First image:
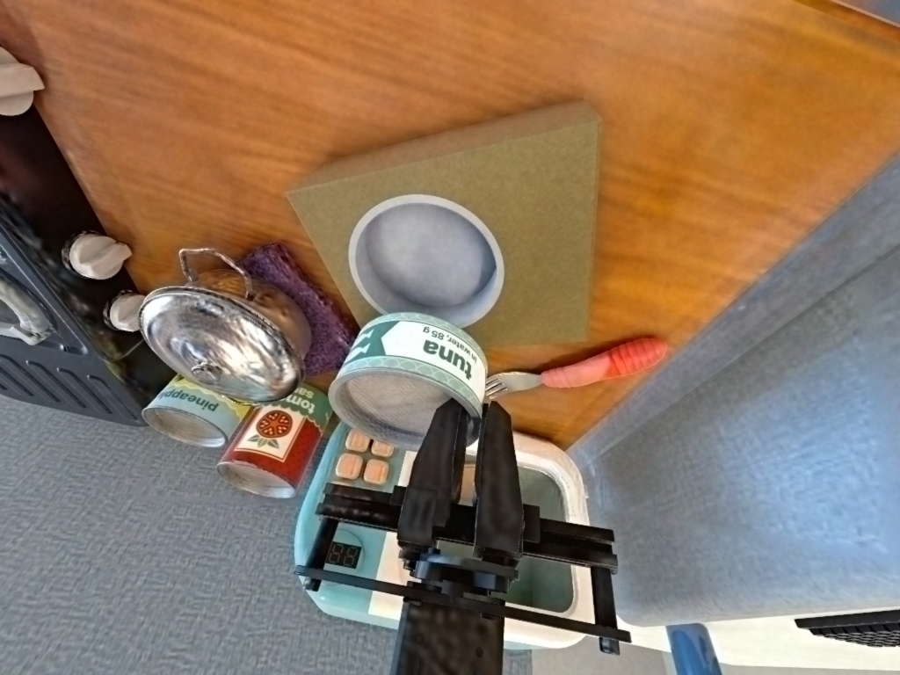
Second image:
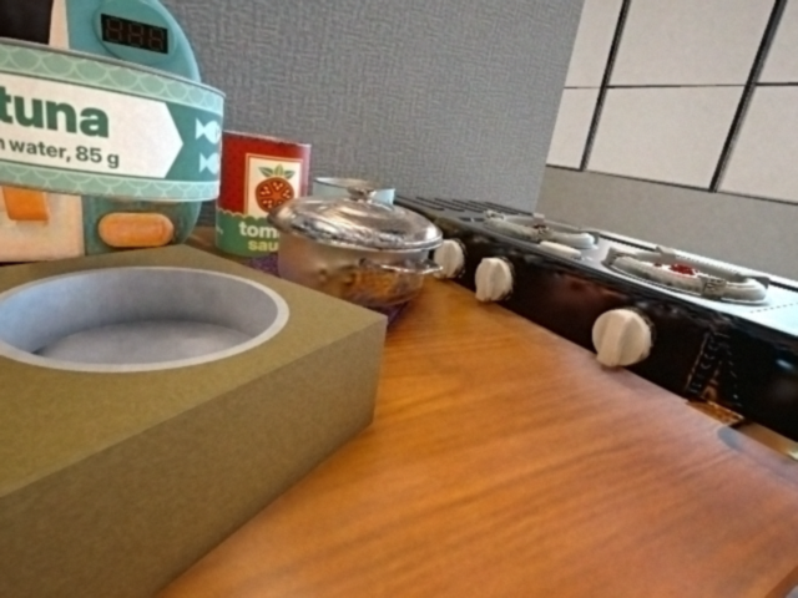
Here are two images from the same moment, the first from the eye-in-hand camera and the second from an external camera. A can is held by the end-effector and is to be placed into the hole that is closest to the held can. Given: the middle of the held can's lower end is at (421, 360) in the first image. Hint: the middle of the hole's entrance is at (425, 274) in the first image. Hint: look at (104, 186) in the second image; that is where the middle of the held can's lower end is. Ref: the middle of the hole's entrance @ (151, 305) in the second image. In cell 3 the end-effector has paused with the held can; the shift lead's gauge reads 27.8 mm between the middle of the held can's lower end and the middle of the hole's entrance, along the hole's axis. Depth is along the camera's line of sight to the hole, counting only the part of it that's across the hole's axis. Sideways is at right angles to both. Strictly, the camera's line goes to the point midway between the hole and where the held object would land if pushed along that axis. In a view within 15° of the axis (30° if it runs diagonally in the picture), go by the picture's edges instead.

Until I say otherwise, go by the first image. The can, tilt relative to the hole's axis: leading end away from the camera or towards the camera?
towards
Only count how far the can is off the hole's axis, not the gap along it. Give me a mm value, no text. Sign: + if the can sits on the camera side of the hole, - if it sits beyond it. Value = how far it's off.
-29.2
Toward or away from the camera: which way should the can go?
Toward the camera
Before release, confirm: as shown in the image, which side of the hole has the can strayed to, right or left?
Right
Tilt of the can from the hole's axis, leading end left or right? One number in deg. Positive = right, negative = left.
1.9
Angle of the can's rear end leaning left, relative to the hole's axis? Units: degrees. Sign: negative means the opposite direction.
1.9
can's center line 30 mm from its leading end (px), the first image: (405, 415)
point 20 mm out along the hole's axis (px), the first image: (417, 300)
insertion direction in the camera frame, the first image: [0.13, -0.69, 0.71]
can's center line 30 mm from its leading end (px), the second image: (101, 77)
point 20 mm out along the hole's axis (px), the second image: (149, 235)
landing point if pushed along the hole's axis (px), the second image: (109, 274)
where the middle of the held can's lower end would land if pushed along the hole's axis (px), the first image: (431, 322)
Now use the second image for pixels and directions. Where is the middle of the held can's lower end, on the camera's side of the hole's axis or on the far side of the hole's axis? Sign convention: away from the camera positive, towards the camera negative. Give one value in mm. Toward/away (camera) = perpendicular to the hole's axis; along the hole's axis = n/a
29.0
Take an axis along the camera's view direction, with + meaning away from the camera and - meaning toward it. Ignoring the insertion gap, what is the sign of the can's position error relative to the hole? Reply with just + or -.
+
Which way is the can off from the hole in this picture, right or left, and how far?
Left, 10.4 mm
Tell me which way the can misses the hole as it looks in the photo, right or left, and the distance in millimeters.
Left, 10.4 millimeters
